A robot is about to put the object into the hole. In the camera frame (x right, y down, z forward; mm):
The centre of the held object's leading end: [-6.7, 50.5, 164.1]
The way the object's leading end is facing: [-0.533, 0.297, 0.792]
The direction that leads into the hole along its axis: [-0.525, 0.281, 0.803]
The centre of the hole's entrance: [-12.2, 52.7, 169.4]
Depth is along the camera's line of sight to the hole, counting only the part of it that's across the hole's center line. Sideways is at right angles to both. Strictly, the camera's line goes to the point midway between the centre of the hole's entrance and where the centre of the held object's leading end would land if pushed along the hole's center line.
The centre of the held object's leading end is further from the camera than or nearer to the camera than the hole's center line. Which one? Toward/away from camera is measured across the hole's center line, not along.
Further
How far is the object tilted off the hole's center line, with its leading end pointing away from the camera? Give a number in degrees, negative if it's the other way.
-0.6
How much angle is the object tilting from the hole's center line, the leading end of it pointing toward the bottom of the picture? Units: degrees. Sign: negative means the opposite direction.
1.0
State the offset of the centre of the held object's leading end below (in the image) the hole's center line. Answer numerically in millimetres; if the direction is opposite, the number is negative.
-0.2
